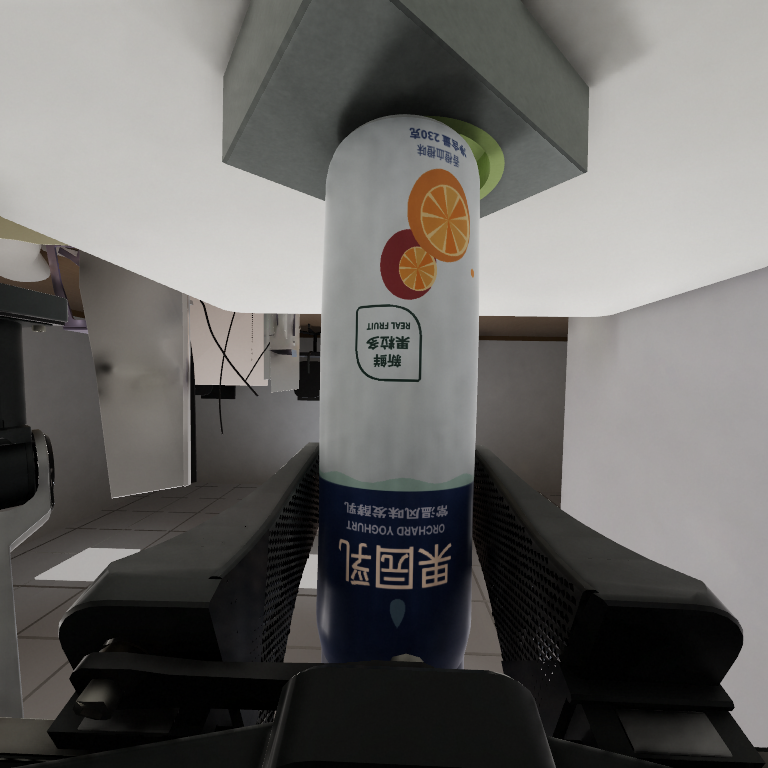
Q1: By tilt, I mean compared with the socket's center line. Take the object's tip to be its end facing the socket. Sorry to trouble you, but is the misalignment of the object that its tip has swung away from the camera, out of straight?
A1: Yes
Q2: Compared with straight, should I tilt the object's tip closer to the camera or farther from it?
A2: Closer to the camera.
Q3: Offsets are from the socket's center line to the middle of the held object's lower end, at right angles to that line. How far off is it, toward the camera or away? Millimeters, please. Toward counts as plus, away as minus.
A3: +14.5 mm
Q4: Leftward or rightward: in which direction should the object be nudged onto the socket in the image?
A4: Rightward
